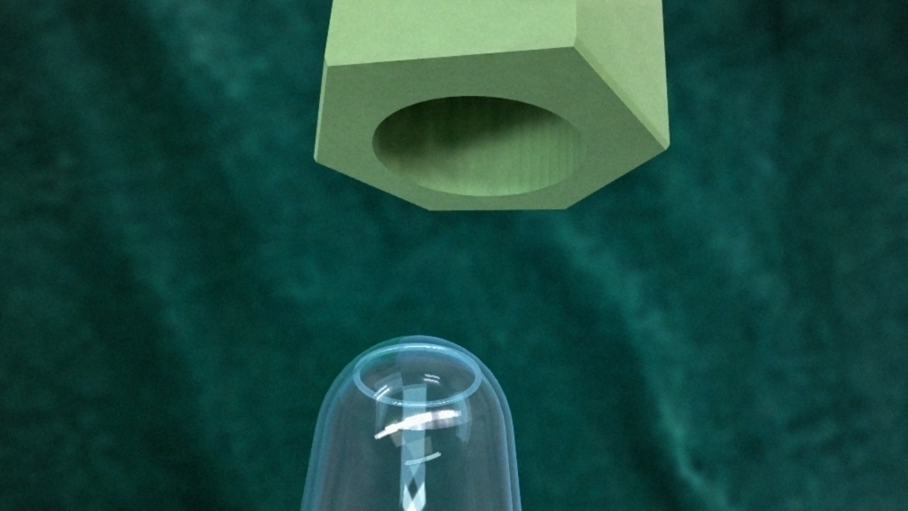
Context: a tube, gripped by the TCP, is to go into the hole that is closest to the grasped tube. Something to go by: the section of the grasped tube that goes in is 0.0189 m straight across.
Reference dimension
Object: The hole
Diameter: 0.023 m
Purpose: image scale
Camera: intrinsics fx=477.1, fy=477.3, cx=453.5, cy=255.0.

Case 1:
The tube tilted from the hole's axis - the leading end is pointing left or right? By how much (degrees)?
3° left

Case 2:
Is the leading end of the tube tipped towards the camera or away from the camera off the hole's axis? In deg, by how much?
27° away

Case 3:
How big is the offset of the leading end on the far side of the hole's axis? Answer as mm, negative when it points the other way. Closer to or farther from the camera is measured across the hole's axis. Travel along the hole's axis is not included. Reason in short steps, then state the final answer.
Leading end at (418, 348), hole at (477, 156)
Gap along the axis ≈ 20.9 mm
Pushed straight in, it lands at (433, 173)
Its miss has a component of 20.6 px away from the camera
Scale that way ≈ 3.76 px/mm
Offset = 20.6 / 3.76 = 5.5 mm
So: 5.5

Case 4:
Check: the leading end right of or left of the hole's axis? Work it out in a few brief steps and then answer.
Leading end at (418, 348), hole at (477, 156)
Gap along the axis ≈ 20.9 mm
Pushed straight in, it lands at (433, 173)
Its miss has a component of 42.8 px left
Scale that way ≈ 8.65 px/mm
Offset = 42.8 / 8.65 = 4.9 mm
So: Left
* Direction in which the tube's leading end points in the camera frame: [-0.01, -0.75, 0.66]
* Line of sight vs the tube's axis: 59°
